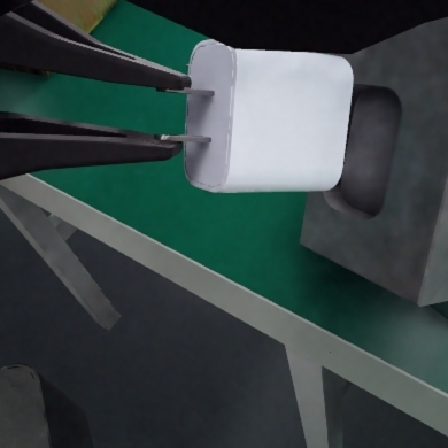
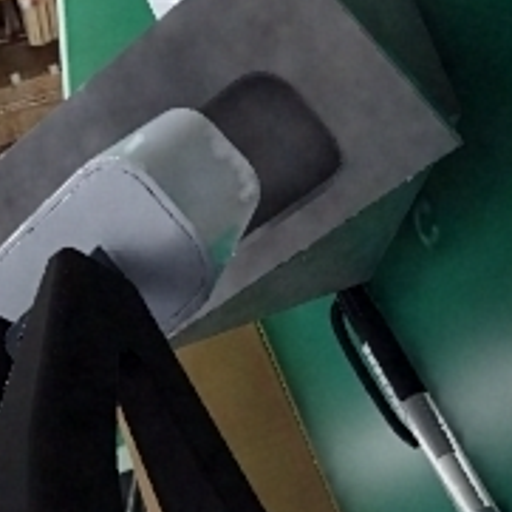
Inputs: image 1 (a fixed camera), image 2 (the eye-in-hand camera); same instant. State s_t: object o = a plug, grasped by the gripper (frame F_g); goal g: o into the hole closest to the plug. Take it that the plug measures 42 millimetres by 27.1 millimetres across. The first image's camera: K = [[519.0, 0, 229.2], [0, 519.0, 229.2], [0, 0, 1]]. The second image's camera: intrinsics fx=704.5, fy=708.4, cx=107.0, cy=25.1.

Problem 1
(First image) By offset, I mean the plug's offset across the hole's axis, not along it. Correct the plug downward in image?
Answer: Yes
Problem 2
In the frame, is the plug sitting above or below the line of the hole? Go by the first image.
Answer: Above
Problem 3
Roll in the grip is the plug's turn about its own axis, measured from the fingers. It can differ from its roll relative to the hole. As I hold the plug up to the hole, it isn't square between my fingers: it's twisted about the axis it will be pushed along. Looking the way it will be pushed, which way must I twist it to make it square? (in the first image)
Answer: Clockwise
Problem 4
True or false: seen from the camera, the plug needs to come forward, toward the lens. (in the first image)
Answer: False
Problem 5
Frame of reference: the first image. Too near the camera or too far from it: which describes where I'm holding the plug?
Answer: Too near the camera.
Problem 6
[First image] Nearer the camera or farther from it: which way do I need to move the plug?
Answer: Farther from it.
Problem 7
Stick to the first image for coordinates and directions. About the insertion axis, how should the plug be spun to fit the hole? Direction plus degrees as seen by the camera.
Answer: CW 4.7°
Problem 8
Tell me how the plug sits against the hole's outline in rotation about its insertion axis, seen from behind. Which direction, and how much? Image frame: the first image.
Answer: Counterclockwise, 4.7 degrees
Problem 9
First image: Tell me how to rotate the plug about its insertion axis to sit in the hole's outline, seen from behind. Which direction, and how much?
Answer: Clockwise, 4.7 degrees
